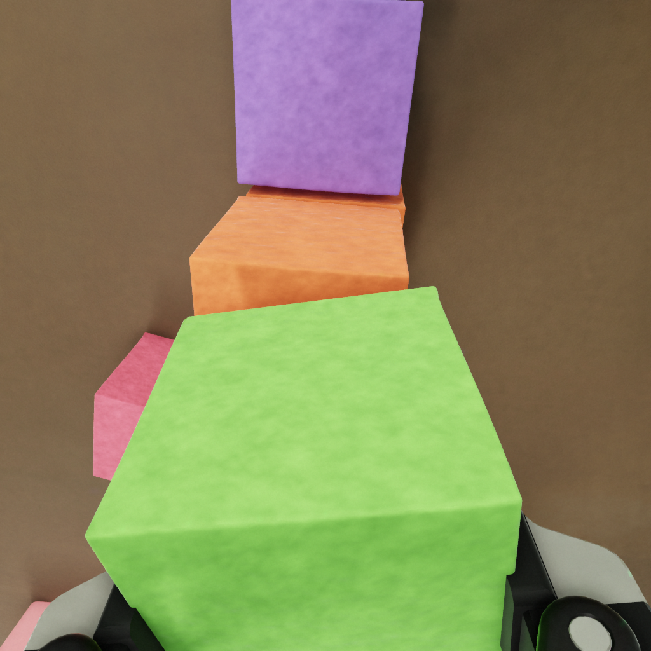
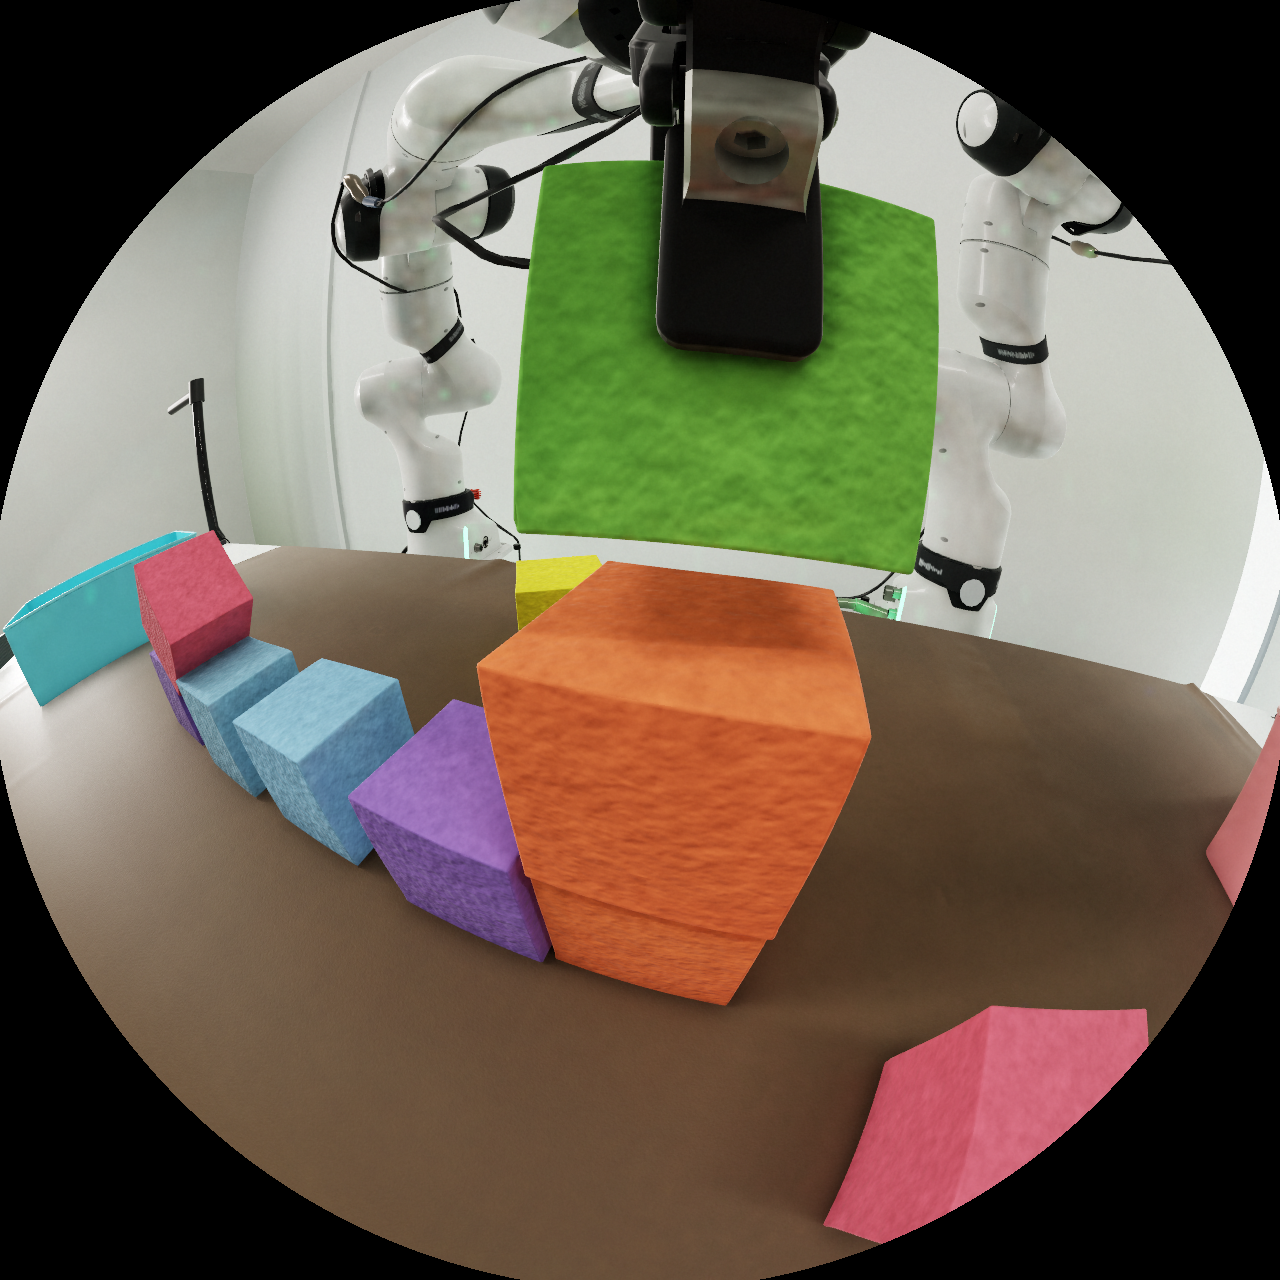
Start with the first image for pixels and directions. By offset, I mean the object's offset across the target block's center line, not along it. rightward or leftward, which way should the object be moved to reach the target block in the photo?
leftward
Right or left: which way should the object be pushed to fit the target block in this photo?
It should be pushed to the left.
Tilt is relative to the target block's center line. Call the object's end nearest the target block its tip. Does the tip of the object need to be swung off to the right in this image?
Yes.
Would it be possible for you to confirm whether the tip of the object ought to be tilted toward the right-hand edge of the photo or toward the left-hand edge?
It ought to be tilted toward the right-hand edge.
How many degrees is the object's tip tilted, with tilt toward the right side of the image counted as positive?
-4°
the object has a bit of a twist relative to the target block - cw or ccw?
ccw
